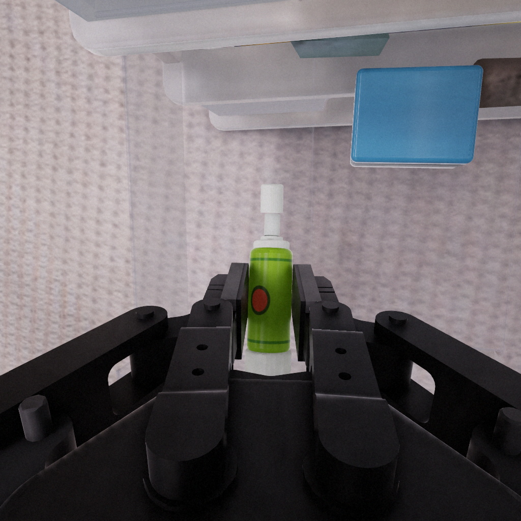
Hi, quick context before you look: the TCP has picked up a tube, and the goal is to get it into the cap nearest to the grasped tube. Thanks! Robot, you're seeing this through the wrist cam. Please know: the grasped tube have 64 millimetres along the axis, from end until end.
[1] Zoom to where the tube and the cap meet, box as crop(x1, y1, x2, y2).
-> crop(200, 200, 310, 310)
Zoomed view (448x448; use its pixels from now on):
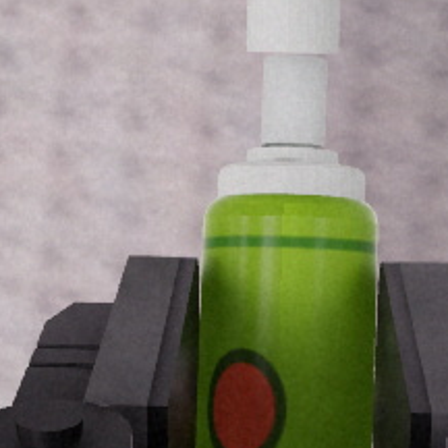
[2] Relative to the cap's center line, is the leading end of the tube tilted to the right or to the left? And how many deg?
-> 1° right
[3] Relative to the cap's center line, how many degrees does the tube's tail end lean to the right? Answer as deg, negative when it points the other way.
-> -1
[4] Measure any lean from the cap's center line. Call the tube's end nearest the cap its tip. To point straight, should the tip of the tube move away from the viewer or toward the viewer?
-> toward
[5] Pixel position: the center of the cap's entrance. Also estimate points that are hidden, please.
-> [292, 51]
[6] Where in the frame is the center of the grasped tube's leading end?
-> [295, 60]
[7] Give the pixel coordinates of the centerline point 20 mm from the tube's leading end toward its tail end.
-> [289, 257]
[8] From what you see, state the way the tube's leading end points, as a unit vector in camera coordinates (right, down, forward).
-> [0.03, -1.00, 0.06]
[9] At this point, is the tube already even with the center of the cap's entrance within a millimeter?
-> yes
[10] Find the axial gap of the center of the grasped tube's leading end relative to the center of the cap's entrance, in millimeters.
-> 0.9
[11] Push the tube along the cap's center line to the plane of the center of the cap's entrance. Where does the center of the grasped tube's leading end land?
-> [295, 51]
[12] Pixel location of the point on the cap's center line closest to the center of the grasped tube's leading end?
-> [292, 60]
